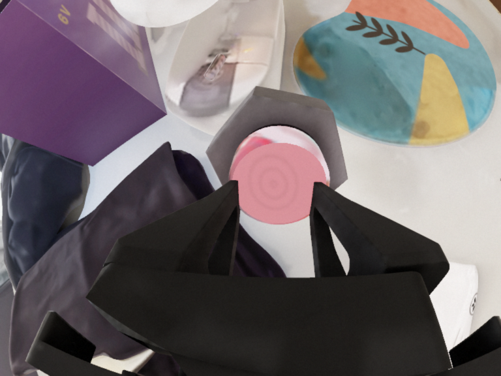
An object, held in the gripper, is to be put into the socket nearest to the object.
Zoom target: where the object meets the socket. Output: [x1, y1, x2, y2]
[210, 70, 360, 220]
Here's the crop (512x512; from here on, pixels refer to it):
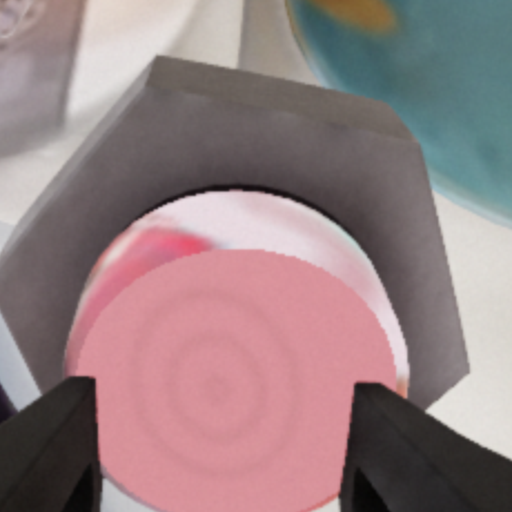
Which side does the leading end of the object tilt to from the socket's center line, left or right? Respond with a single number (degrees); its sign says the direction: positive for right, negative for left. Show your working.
Leading end at (233, 335)
10 mm back along its center line: (234, 369)
If it were straight, that would be at (233, 369)
The difference has a component of 1.1 px right
At about 7.1 px/mm, that's 1.1 / 7.1 = 0.2 mm
Its rear end leans asin(0.2 / 10) = 1° that way, so its leading end points left
Final answer: -1
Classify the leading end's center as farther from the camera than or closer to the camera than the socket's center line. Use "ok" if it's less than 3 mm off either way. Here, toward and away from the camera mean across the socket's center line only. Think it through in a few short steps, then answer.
Leading end at (233, 335), socket at (235, 326)
Gap along the axis ≈ 7.3 mm
Pushed straight in, it lands at (232, 313)
Its miss has a component of 13.5 px closer to the camera
Scale that way ≈ 5.59 px/mm
Offset = 13.5 / 5.59 = 2.4 mm
Final answer: ok
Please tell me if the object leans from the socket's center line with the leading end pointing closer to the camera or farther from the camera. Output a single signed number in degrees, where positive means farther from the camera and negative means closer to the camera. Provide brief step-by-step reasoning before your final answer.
Leading end at (233, 335)
10 mm back along its center line: (234, 369)
If it were straight, that would be at (233, 369)
The difference has a component of 0.3 px closer to the camera
At about 6.12 px/mm, that's 0.3 / 6.12 = 0.0 mm
Its rear end leans asin(0.0 / 10) = 0° that way
Final answer: 0
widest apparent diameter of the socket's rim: 297 px
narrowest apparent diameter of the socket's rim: 264 px
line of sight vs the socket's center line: 28°
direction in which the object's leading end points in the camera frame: [0.07, -0.54, 0.84]
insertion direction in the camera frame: [0.08, -0.54, 0.84]
